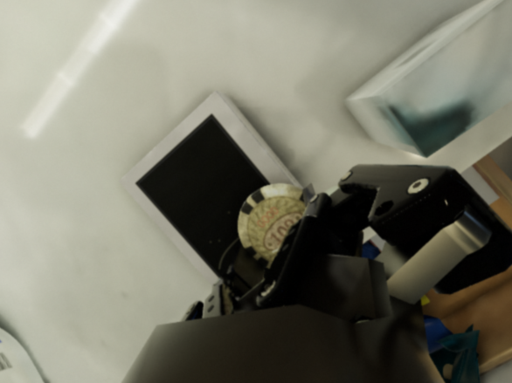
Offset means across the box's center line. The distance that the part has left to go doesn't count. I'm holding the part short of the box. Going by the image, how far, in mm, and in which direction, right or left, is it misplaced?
23.4 mm, right
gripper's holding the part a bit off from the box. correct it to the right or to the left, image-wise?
to the left
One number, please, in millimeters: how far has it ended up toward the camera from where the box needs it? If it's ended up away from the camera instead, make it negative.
+16.6 mm
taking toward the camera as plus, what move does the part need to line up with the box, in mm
-16.6 mm
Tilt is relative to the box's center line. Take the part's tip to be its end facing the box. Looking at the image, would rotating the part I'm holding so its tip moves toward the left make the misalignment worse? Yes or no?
Yes
